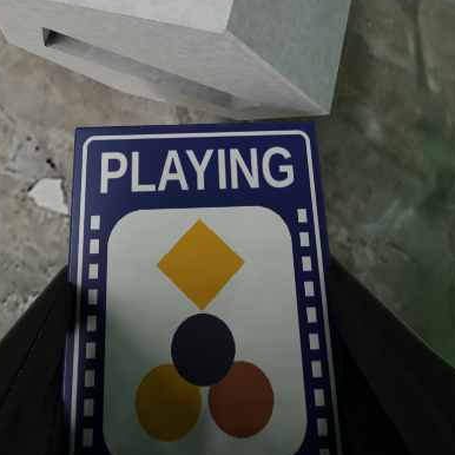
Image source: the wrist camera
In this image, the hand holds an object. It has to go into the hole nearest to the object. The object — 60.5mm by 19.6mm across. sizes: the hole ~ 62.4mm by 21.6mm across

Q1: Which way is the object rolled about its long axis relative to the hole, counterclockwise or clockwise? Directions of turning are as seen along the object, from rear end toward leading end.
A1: counterclockwise

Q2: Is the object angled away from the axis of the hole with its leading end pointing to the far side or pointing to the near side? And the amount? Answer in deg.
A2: far side, 2.8°

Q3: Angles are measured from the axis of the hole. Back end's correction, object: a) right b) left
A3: b

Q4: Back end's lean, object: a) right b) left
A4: a

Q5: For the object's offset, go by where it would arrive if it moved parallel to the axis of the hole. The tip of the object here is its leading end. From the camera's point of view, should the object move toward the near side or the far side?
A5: Toward the far side.

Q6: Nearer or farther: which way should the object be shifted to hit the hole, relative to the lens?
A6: Farther

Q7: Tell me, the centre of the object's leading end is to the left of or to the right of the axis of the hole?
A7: right
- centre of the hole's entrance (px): [152, 75]
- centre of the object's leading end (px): [195, 128]
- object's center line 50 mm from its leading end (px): [201, 334]
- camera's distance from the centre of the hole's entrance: 10.9 cm
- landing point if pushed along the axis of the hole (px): [206, 87]
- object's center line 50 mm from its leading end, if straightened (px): [142, 325]
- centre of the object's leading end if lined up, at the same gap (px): [140, 114]
